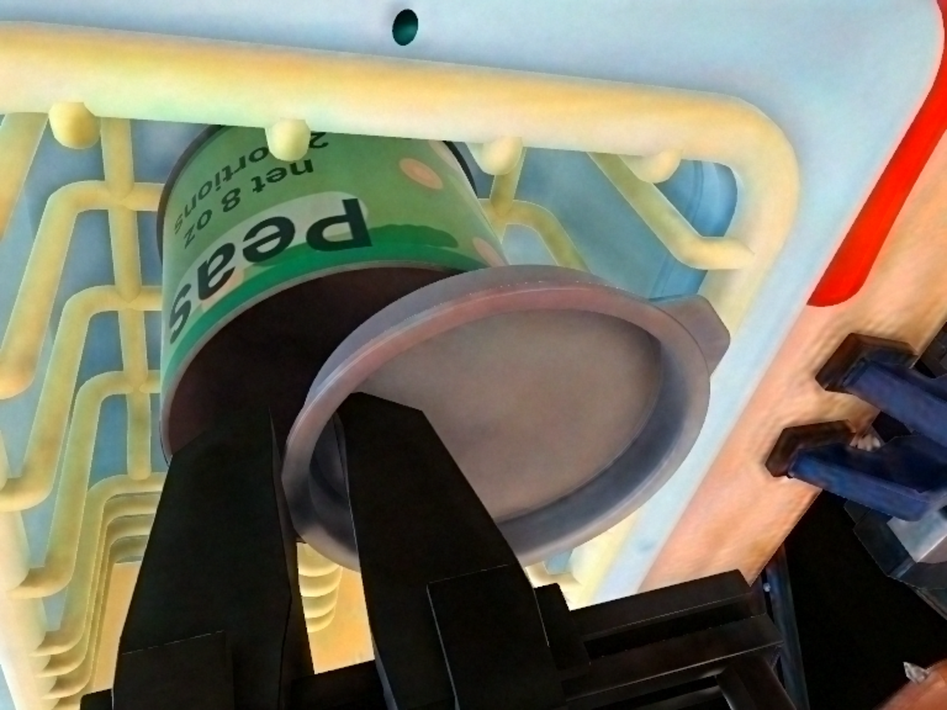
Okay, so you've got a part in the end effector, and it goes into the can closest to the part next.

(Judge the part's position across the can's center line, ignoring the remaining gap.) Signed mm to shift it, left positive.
18.4 mm
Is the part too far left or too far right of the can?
right
